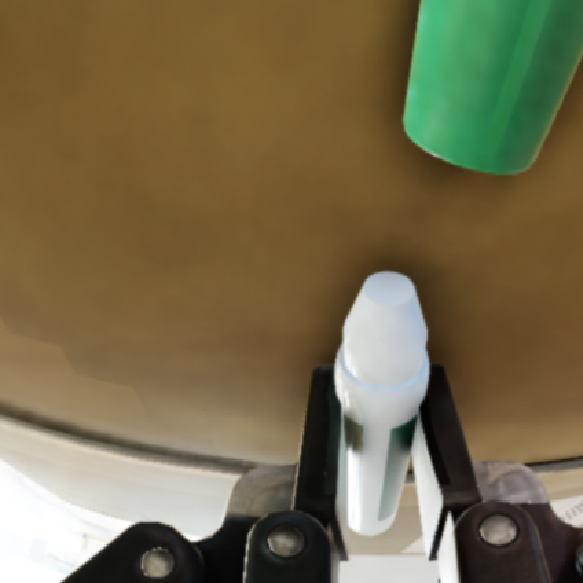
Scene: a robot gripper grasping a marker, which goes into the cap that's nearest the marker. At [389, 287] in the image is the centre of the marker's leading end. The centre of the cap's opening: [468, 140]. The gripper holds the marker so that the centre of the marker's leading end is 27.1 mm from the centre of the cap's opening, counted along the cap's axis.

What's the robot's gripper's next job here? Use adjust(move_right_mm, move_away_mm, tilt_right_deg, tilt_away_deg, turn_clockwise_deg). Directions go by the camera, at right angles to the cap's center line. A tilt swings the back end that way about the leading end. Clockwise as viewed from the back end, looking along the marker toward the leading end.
adjust(4.6, -0.8, -8, 0, 0)
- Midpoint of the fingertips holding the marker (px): [377, 395]
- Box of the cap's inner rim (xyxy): [408, 114, 526, 171]
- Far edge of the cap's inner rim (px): [472, 120]
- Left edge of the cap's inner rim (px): [409, 123]
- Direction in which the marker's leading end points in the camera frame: [0.05, -0.82, -0.57]
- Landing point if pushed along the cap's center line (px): [432, 126]
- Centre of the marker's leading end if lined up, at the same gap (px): [416, 300]
